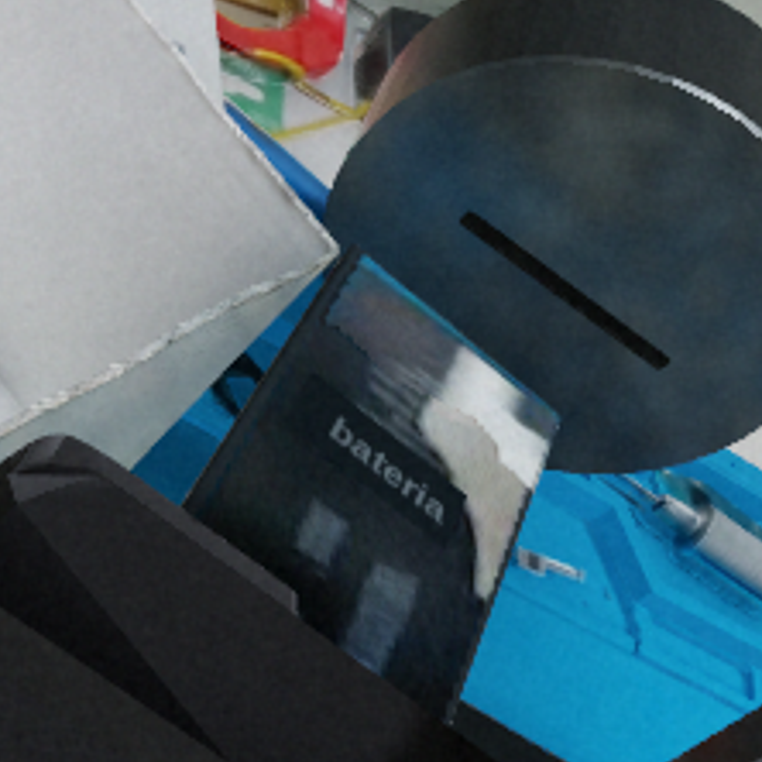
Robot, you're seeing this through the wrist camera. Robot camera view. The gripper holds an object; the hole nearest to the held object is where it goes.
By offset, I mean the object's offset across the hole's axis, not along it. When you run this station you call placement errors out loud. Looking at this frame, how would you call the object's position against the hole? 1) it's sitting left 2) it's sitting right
1
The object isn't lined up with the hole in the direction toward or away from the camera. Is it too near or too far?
Too near
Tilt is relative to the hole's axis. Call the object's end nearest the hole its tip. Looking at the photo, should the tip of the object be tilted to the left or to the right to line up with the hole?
To the left.
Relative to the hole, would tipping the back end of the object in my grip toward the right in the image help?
Yes
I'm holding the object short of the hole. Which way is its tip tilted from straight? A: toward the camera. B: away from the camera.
B
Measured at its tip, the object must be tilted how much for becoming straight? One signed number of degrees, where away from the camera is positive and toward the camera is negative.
-2°
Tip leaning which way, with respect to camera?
Away from the camera.
